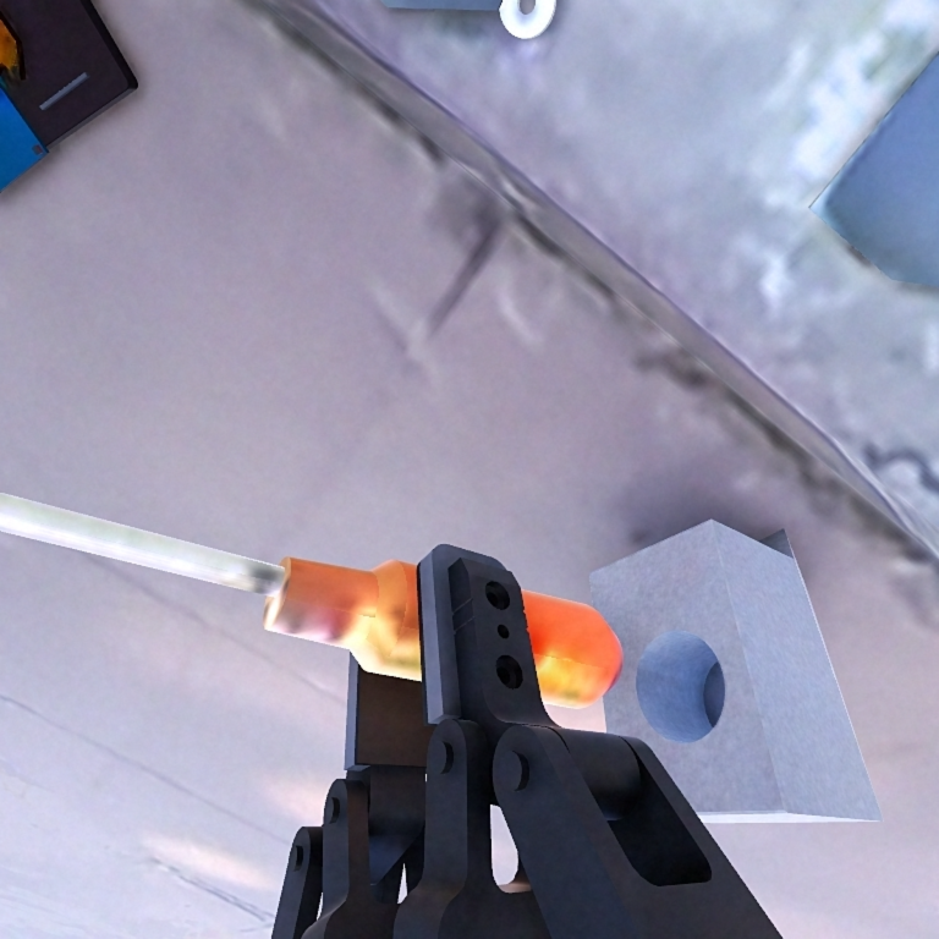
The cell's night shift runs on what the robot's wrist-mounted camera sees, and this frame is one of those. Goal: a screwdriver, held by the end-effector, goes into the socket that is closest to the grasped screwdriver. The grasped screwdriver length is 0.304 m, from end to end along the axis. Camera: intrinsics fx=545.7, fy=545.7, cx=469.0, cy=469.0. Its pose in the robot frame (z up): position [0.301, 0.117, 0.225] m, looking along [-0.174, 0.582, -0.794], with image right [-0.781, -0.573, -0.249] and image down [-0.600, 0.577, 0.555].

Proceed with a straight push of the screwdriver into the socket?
No. Shift the screwdriver 2 mm down in the image and 11 mm closer to the camera. Then guide it straight in.
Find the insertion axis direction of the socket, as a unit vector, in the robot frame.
[-0.92, 0.00, -0.38]
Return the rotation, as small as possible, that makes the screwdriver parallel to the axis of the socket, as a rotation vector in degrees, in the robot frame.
[0, 1, 0]
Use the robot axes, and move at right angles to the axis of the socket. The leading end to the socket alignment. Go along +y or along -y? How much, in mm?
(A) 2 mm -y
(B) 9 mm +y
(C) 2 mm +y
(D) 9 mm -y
D
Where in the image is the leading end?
[600, 659]
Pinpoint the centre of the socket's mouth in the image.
[677, 684]
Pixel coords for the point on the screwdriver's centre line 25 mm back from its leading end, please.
[535, 645]
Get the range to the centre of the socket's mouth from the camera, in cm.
18.4 cm
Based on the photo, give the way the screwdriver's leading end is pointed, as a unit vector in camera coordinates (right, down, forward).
[0.82, 0.32, 0.47]
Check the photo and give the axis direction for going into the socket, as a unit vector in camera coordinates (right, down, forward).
[0.82, 0.34, 0.47]
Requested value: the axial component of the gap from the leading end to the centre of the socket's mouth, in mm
21
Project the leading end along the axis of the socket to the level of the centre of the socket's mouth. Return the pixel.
[648, 671]
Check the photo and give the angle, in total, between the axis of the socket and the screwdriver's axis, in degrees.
1
